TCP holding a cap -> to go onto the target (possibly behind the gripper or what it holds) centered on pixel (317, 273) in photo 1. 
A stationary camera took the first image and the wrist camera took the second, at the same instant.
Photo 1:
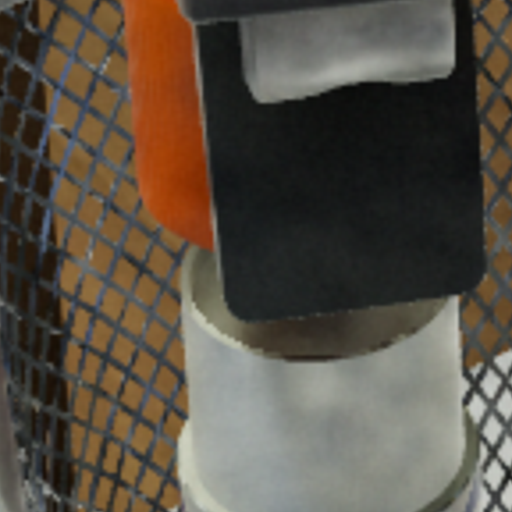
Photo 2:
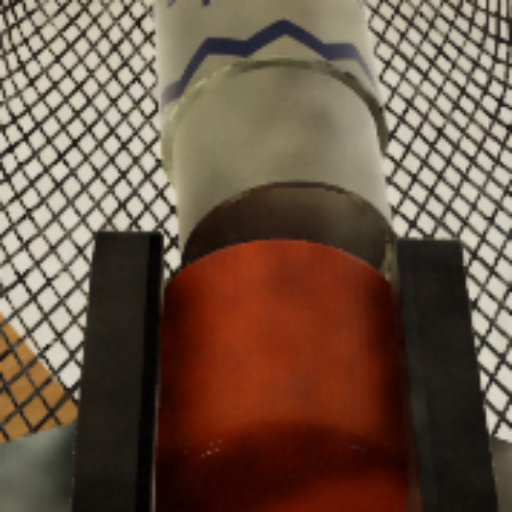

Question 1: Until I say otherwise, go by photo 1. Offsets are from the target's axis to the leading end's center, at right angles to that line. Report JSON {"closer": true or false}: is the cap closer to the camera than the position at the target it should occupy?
{"closer": false}
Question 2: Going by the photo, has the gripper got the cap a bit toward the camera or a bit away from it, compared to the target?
A bit away from the camera, 1.9 mm.
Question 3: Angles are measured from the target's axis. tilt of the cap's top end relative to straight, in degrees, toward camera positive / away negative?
-3°
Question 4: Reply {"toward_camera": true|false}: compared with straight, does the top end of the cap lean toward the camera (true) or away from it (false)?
{"toward_camera": false}
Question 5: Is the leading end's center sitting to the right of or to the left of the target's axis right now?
left
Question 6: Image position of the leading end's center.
(298, 171)
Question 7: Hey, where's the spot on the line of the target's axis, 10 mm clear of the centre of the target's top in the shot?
(312, 179)
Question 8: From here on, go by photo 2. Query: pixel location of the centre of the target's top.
(289, 264)
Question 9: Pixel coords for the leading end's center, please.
(277, 333)
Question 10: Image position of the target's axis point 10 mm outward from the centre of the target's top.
(297, 330)
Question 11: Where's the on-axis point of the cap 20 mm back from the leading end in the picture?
(281, 483)
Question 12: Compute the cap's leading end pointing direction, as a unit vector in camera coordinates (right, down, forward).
[0.01, -0.70, 0.71]
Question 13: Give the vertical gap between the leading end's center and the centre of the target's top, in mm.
9.4 mm
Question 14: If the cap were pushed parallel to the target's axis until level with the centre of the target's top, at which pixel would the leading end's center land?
(270, 270)
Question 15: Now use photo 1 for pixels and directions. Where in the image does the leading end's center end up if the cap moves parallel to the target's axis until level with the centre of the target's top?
(303, 260)
